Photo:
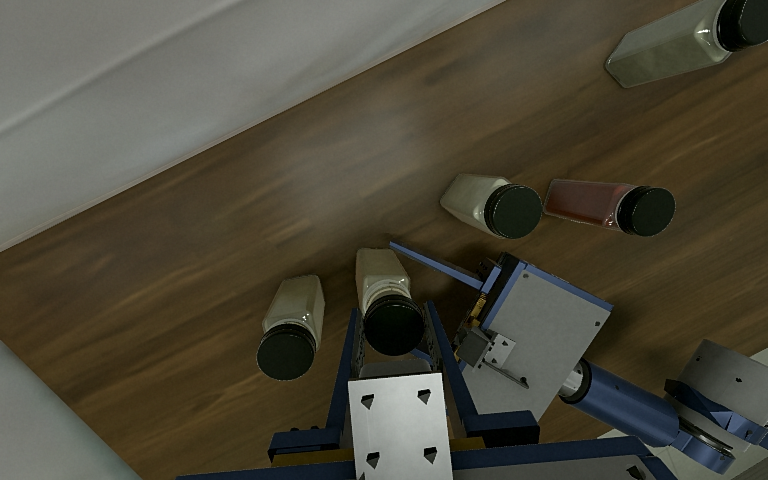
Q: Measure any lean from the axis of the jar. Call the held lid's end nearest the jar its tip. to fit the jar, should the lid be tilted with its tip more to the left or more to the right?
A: left
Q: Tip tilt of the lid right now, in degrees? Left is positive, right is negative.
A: -7°
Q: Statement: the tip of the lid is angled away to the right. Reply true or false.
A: true
